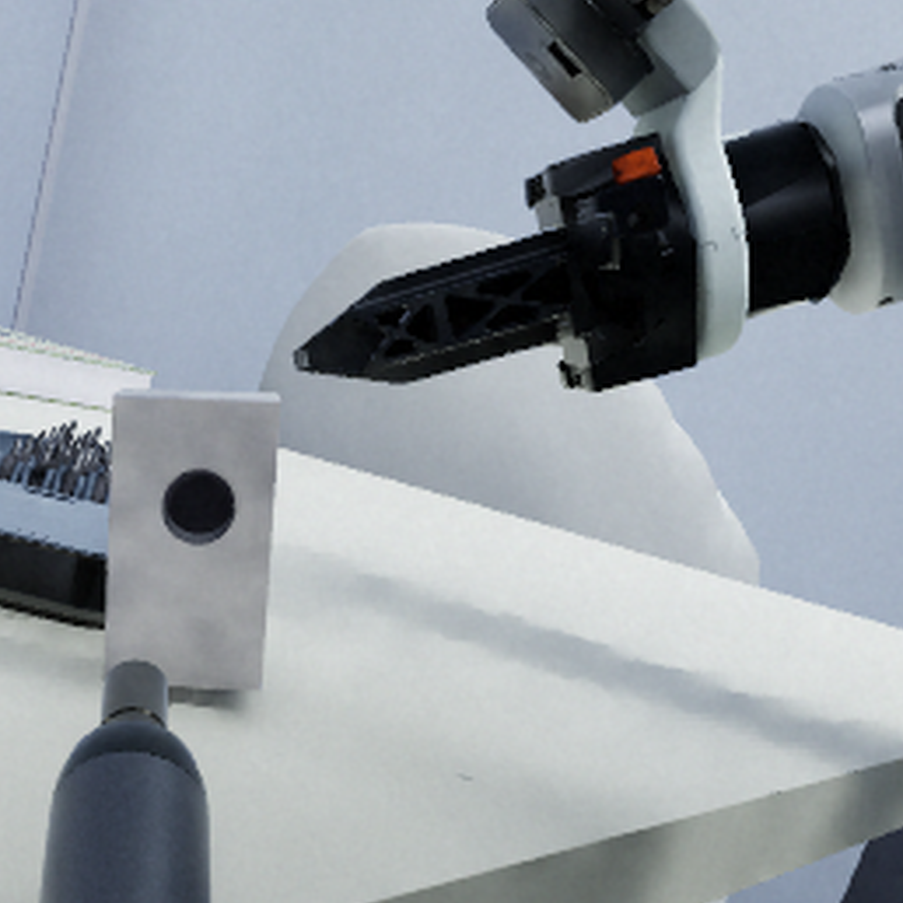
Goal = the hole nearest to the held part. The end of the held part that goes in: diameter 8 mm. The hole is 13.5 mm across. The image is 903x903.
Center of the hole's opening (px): (198, 507)
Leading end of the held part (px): (135, 685)
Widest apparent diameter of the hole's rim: 76 px
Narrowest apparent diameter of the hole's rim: 73 px
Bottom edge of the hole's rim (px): (197, 545)
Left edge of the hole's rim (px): (160, 507)
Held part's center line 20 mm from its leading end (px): (130, 789)
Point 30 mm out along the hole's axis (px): (195, 530)
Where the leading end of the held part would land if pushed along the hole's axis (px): (169, 548)
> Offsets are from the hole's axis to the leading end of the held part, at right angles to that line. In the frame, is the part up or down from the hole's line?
It's down from the line in the frame.
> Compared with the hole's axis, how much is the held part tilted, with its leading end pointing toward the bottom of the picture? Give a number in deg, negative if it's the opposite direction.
-19
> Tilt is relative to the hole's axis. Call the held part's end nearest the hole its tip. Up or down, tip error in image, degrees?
Up 19°
